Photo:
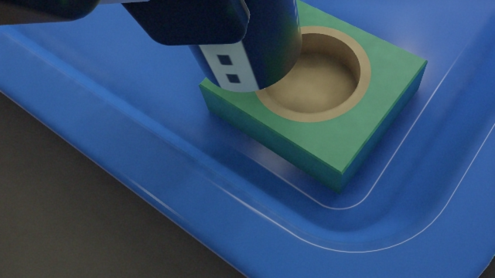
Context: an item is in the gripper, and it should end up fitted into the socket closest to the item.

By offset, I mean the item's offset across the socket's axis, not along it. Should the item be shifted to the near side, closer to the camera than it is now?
No
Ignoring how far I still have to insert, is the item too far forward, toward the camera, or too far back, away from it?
It's too far forward.
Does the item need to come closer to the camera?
No.
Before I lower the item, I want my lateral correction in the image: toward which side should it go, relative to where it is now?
The right.
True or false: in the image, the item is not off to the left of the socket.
False
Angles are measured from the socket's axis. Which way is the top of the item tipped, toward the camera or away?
toward
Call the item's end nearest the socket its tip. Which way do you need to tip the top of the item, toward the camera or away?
away
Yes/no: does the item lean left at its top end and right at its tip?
yes
